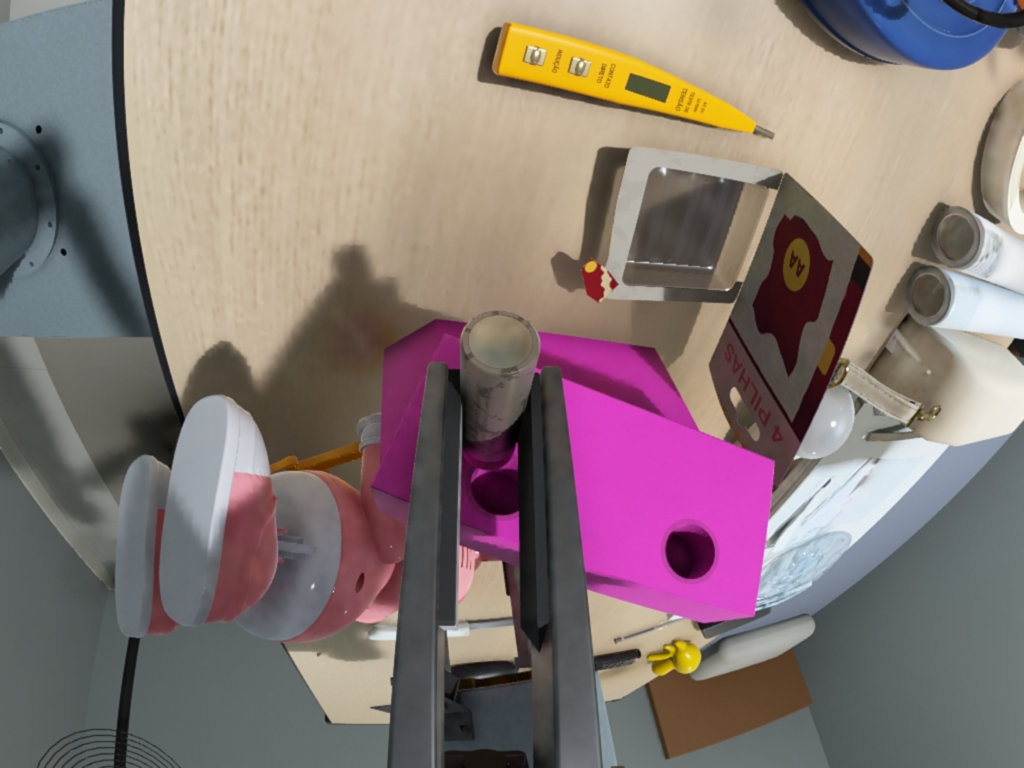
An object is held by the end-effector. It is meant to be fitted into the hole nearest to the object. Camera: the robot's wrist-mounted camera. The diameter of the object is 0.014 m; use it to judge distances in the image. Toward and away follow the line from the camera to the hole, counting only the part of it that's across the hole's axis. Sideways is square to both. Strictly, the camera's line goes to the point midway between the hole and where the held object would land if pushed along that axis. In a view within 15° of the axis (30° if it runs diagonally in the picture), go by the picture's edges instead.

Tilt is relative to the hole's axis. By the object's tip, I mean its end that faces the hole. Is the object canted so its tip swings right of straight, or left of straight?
Right
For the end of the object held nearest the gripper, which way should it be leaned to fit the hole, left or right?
right
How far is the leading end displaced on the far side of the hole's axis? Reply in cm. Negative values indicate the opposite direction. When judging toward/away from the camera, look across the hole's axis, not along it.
0.44
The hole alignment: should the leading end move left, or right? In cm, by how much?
0.74 cm right
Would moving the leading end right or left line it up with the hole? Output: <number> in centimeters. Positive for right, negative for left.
0.74
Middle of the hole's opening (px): (501, 485)
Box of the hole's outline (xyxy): [470, 456, 531, 515]
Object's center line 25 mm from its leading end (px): (492, 405)
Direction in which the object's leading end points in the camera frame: [-0.09, 0.48, 0.87]
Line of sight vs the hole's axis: 18°
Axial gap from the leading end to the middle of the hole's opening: 1.20 cm
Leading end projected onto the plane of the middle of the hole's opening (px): (482, 462)
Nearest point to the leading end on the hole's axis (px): (508, 472)
